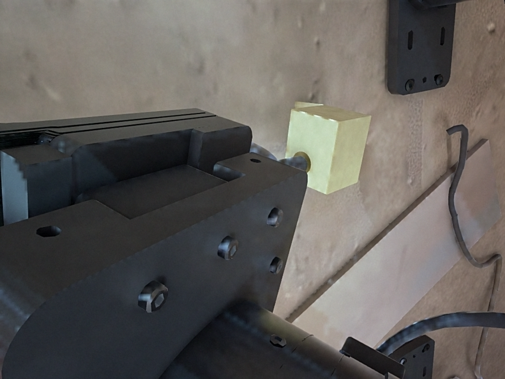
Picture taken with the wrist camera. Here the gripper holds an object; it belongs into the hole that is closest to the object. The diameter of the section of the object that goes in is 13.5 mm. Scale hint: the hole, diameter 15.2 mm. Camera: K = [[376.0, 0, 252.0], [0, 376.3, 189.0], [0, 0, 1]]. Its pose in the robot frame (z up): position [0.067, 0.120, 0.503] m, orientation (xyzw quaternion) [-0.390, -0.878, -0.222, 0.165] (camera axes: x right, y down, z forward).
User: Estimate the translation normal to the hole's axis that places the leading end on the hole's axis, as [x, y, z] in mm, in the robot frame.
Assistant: [-0.5, -0.6, 0.0]
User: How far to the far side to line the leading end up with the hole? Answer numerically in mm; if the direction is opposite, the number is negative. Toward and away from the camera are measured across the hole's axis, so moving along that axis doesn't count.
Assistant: 0
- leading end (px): [300, 164]
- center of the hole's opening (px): [301, 162]
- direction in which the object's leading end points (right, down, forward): [0.59, -0.22, 0.78]
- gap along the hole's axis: 1 mm
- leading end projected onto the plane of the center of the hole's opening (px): [301, 164]
